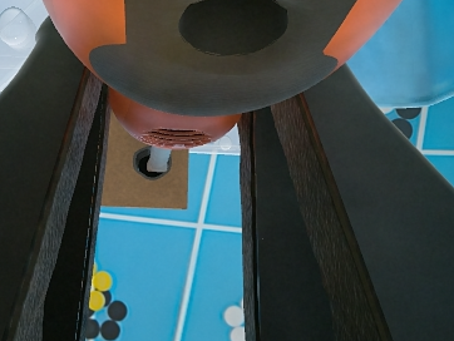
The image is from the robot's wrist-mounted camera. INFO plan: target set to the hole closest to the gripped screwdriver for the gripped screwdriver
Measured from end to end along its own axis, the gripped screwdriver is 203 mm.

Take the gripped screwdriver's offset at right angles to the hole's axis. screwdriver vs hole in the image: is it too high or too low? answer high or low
low

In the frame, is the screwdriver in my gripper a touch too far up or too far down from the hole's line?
down

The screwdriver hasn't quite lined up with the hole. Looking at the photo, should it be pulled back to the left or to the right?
It should be pulled back to the left.

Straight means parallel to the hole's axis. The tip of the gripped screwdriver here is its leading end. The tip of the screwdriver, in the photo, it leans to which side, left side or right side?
left

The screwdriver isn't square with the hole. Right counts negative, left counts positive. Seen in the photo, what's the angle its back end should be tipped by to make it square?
1.8°

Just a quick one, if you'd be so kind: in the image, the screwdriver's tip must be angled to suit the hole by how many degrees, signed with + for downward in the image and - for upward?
-5.2°
